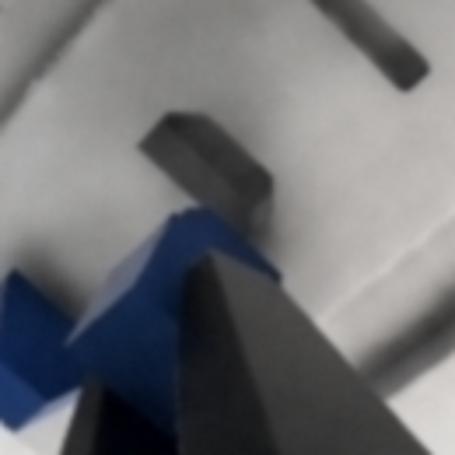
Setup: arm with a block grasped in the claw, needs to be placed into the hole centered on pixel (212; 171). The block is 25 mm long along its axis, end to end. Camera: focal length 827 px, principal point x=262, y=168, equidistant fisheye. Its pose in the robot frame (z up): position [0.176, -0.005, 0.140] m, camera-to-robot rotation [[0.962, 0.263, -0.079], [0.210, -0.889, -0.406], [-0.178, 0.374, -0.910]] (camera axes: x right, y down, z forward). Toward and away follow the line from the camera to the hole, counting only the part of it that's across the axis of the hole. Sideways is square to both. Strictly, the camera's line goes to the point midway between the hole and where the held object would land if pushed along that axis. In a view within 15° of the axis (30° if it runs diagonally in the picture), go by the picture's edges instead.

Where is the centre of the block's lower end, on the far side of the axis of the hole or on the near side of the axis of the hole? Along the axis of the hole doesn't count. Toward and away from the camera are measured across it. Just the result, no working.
far side
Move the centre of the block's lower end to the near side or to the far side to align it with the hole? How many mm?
near side, 7.9 mm
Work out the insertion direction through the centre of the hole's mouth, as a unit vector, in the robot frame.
[0.00, 0.00, -1.00]
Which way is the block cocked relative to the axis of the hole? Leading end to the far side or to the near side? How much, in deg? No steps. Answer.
near side, 1 degree
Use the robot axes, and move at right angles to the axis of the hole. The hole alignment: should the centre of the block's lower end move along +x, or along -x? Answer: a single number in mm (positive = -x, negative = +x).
4.6
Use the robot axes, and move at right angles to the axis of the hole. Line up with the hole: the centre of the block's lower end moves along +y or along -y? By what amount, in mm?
+y, 9.3 mm
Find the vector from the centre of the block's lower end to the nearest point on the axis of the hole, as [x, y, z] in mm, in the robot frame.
[-4.6, 9.3, 0.0]
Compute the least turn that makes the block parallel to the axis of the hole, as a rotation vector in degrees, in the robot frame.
[-2, -1, 0]
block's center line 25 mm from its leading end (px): x=175, y=383
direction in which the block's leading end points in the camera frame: [0.17, -0.41, 0.90]
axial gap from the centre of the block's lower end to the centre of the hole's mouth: 4.7 mm
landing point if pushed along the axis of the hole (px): x=232, y=243
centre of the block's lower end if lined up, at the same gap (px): x=203, y=186
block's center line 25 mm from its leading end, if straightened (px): x=171, y=376
